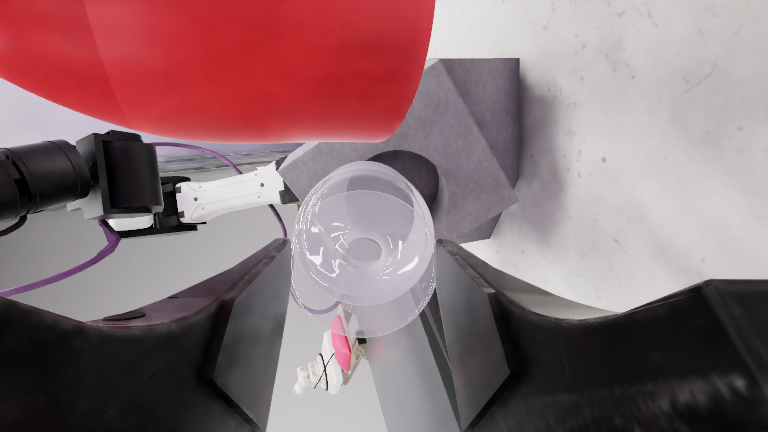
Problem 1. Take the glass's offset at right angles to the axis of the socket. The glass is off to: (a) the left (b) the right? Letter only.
a
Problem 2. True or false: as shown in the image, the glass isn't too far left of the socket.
False
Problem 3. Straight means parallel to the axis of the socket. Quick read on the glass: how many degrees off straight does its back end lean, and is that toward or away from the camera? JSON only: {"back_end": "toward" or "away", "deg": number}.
{"back_end": "toward", "deg": 12}
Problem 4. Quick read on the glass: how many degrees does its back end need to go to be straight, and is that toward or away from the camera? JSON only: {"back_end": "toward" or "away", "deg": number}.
{"back_end": "away", "deg": 12}
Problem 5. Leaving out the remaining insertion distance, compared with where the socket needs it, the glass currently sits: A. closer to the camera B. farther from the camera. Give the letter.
A
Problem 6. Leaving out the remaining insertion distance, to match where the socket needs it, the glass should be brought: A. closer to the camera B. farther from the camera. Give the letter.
B
